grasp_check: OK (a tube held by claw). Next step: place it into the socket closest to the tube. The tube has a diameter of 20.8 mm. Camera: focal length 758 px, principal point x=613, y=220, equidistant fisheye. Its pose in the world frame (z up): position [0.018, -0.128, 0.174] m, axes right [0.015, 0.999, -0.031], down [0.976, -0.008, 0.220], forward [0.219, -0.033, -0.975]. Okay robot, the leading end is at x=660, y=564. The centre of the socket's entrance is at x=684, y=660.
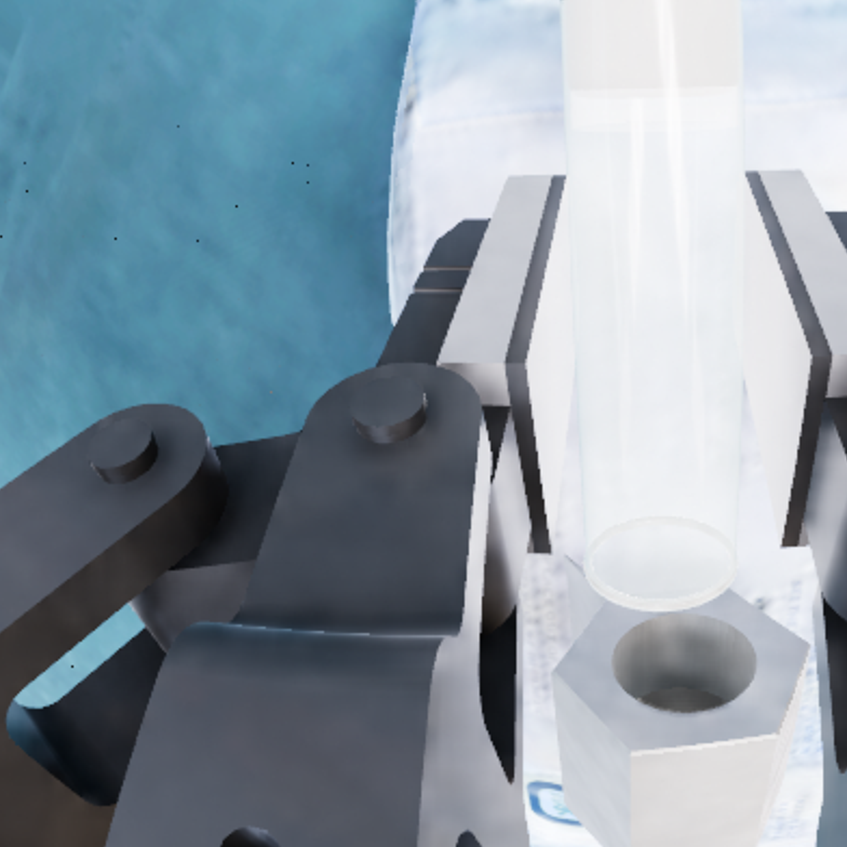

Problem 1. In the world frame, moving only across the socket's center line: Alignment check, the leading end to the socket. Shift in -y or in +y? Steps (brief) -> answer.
Move right ≈ 3.9 mm, along [0.00, 1.00, 0.06]
Move away from the camera ≈ 5.1 mm, along [0.00, 0.06, -1.00]
y: 3.9 × 1.0 + 5.1 × 0.06 = 4.2 mm
Final answer: +y
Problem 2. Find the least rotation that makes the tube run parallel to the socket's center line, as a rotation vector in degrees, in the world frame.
[0, 2, -1]
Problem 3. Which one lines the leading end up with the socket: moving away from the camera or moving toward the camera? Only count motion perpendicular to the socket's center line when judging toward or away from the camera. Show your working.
Leading end at x=660, y=564, socket at x=684, y=660
Gap along the axis ≈ 24.1 mm
Pushed straight in, it lands at x=658, y=682
Its miss has a component of 22.6 px toward the camera
Scale that way ≈ 4.48 px/mm
Offset = 22.6 / 4.48 = 5.0 mm
Final answer: Away
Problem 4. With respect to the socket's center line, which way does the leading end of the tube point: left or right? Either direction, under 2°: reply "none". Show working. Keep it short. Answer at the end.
Leading end at x=660, y=564
50 mm back along its center line: x=656, y=193
If it were straight, that would be at x=664, y=195
The difference has a component of 8.3 px left
At about 8.98 px/mm, that's 8.3 / 8.98 = 0.9 mm
Its back end leans asin(0.9 / 50) = 1° that way, so its leading end points right
Final answer: none
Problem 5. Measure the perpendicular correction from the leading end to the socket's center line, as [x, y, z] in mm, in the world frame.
[0.0, 4.2, -4.8]
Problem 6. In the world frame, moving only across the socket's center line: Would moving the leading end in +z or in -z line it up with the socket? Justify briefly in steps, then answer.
Move right ≈ 3.9 mm, along [0.00, 1.00, 0.06]
Move away from the camera ≈ 5.1 mm, along [0.00, 0.06, -1.00]
z: 3.9 × 0.06 + 5.1 × -1.0 = -4.9 mm
Final answer: -z
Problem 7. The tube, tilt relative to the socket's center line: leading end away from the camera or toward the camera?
Toward
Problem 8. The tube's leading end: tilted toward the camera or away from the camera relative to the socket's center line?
Toward
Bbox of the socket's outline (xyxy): [611, 613, 757, 712]
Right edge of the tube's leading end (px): x=738, y=563
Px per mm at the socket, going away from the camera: 4.4
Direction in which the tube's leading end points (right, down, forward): [0.03, 0.98, 0.19]
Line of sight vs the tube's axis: 53°
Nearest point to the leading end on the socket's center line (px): x=690, y=542
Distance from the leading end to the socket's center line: 6.4 mm
